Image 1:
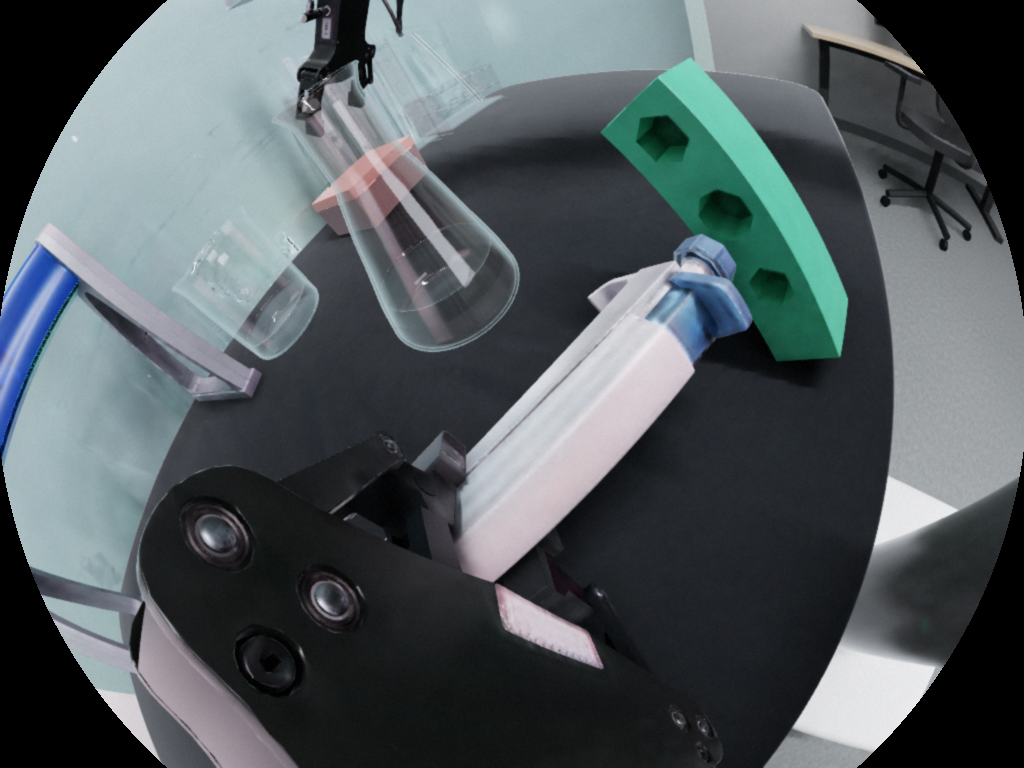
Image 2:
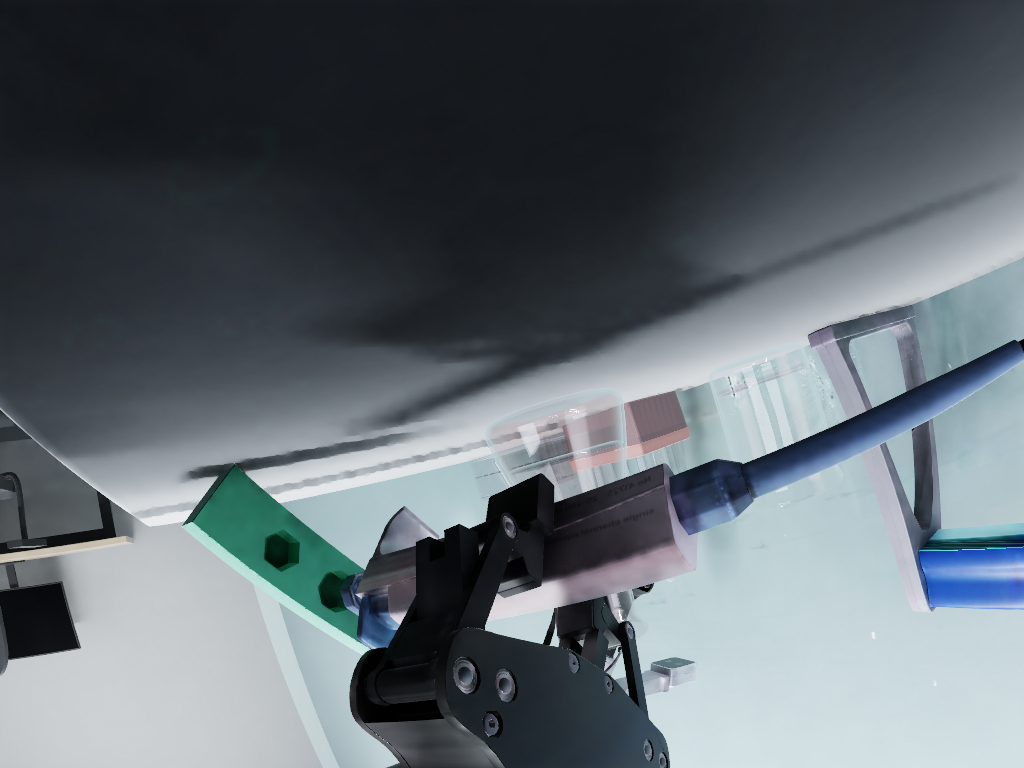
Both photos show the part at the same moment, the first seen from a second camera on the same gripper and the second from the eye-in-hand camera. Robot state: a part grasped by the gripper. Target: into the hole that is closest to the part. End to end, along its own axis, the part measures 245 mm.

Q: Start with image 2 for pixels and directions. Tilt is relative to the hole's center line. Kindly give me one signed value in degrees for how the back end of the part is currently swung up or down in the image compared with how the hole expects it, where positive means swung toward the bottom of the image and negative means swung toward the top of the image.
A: -9.1°
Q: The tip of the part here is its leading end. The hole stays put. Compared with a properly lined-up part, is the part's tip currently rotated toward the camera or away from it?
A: The tip is rotated 8.0° toward the camera.
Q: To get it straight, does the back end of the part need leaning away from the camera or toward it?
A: Toward the camera
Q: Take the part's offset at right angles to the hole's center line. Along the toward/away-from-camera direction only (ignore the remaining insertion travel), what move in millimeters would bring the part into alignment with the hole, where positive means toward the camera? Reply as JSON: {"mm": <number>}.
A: {"mm": -1.8}
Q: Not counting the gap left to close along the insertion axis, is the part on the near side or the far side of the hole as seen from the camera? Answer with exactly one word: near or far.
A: near
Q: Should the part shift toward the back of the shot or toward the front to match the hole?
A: Toward the back
